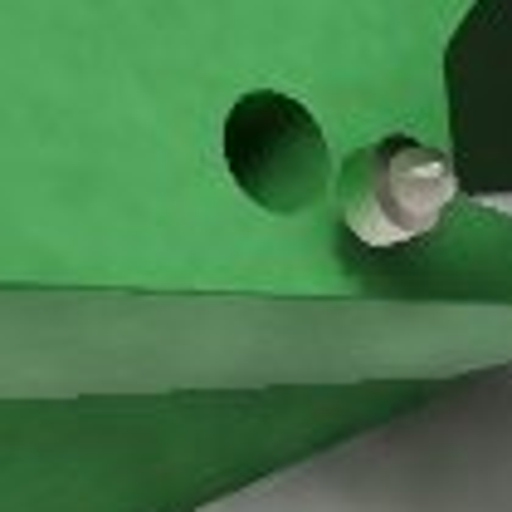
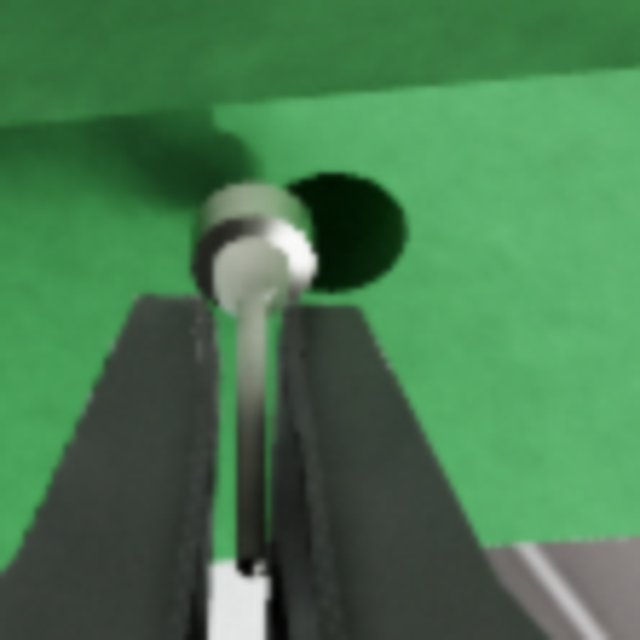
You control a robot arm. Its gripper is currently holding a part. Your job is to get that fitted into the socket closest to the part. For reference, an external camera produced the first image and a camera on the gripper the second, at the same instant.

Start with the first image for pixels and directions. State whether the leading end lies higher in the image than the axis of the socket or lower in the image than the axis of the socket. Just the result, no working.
Lower

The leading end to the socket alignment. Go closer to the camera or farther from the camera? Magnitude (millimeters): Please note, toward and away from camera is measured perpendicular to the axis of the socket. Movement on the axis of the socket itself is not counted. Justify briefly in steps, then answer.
The first image: leading end at (374, 195), socket at (279, 151)
The second image: leading end at (252, 232), socket at (331, 234)
Let g be the gap along the axis, d the offset away from the first image's camera, and s the offset downward in the first image
s ≈ 6.8 mm
In the first image it looks 5.3 mm out along the axis: 0.68 g + 0.73 d - 0.04 s = 5.3
In the second image it looks -5.4 mm across the axis (right is positive): -0.88 d - 0.47 s = -5.4
Solving: g = 5.5 mm, d = 2.5 mm
=> 2.5 mm closer
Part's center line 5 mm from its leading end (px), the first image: (417, 180)
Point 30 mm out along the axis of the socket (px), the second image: (348, 530)
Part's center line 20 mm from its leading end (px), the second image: (252, 416)
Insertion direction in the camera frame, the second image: [0.04, -0.65, 0.76]
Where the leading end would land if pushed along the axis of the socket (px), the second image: (251, 186)
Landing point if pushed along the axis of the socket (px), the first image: (332, 213)
